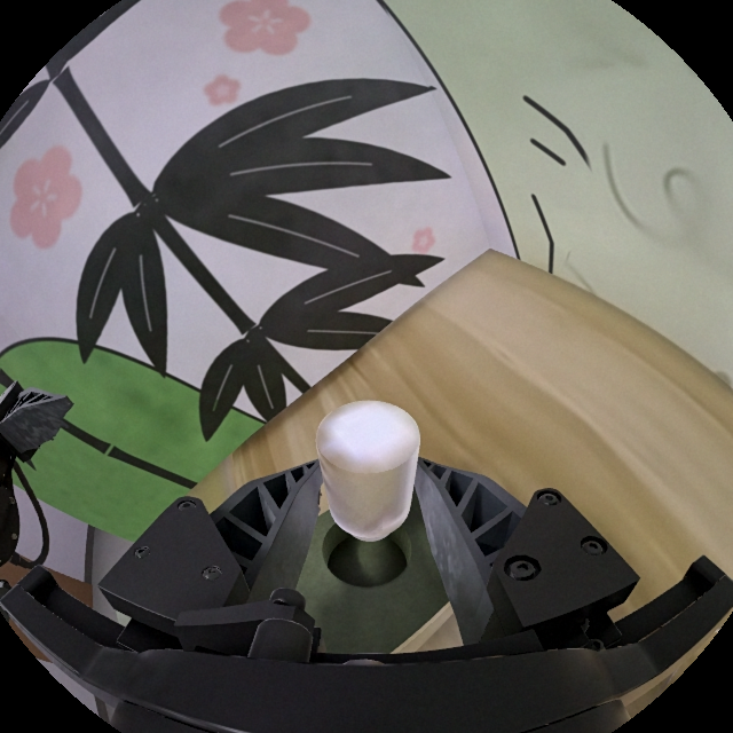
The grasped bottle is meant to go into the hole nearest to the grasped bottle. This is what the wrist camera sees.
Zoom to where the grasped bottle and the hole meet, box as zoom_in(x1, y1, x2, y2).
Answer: zoom_in(270, 370, 530, 630)
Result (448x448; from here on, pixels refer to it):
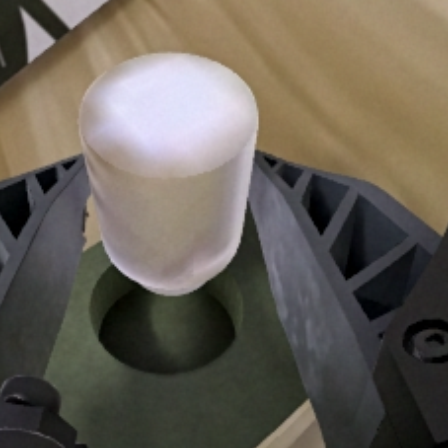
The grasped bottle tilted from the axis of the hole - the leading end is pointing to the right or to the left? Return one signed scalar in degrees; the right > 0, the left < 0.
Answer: 1
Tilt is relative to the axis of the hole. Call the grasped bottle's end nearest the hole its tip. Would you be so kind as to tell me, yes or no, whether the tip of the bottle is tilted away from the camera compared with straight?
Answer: Yes
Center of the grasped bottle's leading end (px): [172, 258]
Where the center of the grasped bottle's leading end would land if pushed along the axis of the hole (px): [172, 260]
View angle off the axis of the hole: 27°
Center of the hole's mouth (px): [166, 305]
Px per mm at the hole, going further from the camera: 3.5
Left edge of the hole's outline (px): [89, 304]
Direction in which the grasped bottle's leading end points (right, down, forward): [0.02, 0.85, 0.53]
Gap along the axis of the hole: 0.8 mm
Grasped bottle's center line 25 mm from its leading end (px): [170, 204]
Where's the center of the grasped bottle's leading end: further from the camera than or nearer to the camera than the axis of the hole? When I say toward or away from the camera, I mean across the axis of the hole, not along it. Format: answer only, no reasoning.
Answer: Further
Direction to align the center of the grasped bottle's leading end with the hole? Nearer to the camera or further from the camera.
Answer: Nearer
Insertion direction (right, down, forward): [0.01, 0.88, 0.48]
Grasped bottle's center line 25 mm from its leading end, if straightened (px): [171, 199]
